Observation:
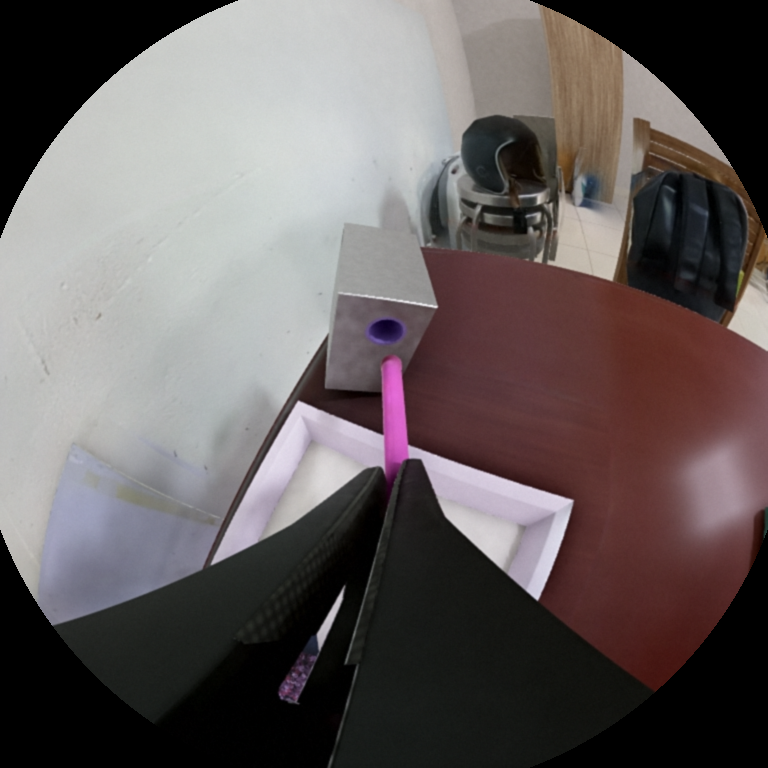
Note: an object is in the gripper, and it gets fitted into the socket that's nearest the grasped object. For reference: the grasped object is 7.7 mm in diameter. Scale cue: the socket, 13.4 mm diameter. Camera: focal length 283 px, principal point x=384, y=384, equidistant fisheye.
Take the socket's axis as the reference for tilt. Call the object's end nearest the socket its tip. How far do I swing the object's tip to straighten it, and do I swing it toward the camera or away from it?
8°, toward the camera

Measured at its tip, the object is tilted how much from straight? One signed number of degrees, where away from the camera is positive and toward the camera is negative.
+8°

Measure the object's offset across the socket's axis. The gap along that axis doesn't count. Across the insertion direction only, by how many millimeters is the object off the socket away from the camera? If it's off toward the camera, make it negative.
+5.1 mm

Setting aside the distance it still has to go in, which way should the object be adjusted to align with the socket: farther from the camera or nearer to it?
Nearer

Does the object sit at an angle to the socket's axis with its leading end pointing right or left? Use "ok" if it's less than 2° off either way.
ok

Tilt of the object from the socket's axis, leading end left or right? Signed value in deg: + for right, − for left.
+1
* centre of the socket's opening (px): x=386, y=331
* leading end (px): x=390, y=360
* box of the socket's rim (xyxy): [368, 319, 403, 343]
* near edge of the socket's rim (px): x=384, y=319
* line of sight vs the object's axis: 45°
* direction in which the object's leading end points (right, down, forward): [-0.03, -0.77, 0.64]

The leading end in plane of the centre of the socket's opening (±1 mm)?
no
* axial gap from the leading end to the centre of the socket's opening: 10.1 mm
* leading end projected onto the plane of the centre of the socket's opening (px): x=388, y=340
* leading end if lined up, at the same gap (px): x=387, y=352
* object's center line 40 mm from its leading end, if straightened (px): x=400, y=464
